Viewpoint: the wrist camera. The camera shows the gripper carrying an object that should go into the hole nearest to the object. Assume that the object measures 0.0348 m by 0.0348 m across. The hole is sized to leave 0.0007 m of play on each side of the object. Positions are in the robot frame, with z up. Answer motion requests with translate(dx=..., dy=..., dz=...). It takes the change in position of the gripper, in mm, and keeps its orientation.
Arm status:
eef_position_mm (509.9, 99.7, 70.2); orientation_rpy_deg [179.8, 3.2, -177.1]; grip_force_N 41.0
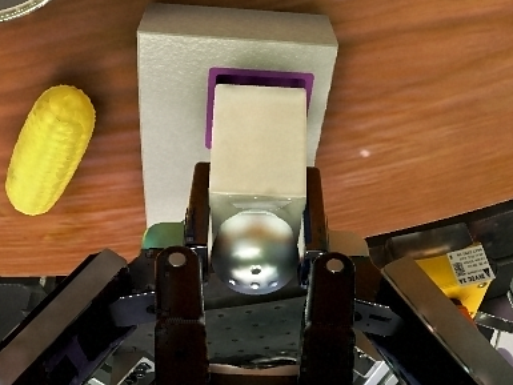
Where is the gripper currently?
(509.9, 99.7, 70.2)
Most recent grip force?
41.0 N
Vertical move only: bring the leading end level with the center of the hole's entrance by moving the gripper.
translate(dx=0.0, dy=0.0, dz=-8.9)
